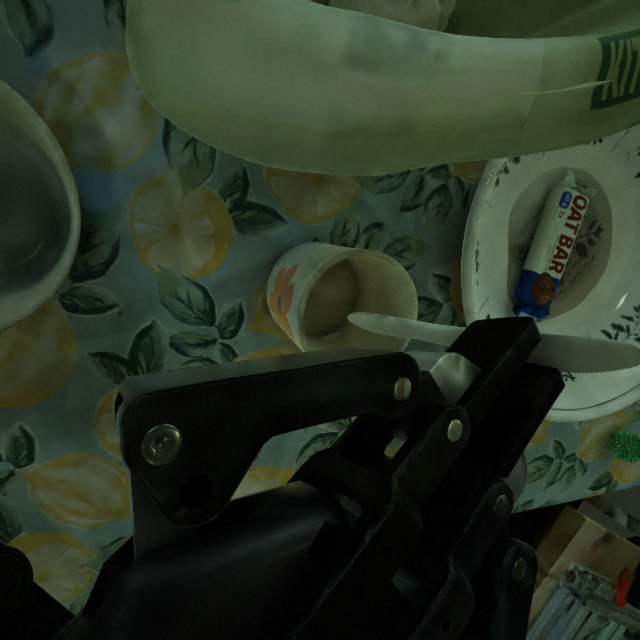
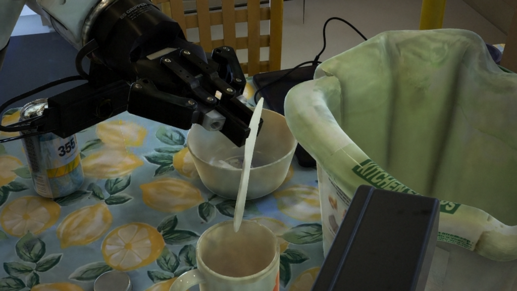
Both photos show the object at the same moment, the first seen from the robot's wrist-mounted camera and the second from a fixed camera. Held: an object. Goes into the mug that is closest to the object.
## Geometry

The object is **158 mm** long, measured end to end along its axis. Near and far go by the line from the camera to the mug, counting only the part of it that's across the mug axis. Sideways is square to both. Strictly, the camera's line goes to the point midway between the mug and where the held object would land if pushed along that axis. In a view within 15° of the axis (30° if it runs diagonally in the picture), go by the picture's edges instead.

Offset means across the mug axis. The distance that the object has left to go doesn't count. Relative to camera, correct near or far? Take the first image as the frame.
Far

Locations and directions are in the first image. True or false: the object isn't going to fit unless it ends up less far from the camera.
False

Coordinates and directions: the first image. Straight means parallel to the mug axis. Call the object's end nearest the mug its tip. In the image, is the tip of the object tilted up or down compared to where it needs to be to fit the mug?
down

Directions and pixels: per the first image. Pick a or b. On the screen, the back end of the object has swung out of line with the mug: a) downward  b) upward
b

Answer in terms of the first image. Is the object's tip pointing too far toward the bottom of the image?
Yes
